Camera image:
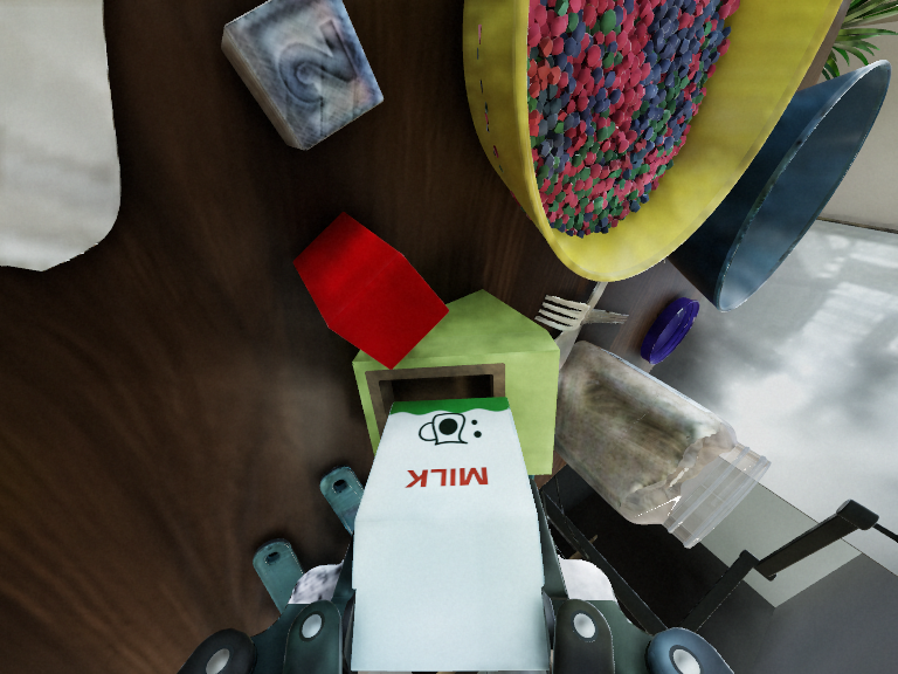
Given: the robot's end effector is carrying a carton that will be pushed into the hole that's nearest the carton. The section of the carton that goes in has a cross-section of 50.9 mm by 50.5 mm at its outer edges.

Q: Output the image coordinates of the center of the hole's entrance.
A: (440, 424)
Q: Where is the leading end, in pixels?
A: (453, 442)
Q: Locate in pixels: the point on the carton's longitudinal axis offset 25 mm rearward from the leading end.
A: (452, 488)
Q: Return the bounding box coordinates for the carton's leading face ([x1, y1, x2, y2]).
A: [392, 395, 507, 482]
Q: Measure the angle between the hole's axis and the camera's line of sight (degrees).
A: 40
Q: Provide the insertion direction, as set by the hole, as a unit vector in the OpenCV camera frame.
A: [0.03, -0.40, 0.91]
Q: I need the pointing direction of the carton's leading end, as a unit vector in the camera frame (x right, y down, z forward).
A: [0.03, -0.43, 0.90]
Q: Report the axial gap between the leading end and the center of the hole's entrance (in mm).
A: 9.9
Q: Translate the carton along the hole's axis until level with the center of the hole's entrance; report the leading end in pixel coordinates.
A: (454, 428)
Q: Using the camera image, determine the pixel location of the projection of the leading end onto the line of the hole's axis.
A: (439, 438)
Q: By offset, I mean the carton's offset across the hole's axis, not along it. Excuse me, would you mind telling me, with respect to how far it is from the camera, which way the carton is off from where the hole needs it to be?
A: Too far from the camera
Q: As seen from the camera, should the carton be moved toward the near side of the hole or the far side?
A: near
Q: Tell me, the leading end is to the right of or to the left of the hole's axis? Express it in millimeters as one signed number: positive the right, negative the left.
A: 6.8
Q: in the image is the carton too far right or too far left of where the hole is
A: too far right
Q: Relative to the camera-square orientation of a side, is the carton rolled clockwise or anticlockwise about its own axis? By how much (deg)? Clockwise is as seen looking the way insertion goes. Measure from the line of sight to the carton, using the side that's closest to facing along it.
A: 5° anticlockwise
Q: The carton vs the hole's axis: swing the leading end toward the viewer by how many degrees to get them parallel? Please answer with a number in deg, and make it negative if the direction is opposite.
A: -1
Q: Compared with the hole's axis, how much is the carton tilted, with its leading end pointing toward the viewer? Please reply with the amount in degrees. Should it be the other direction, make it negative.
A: 1
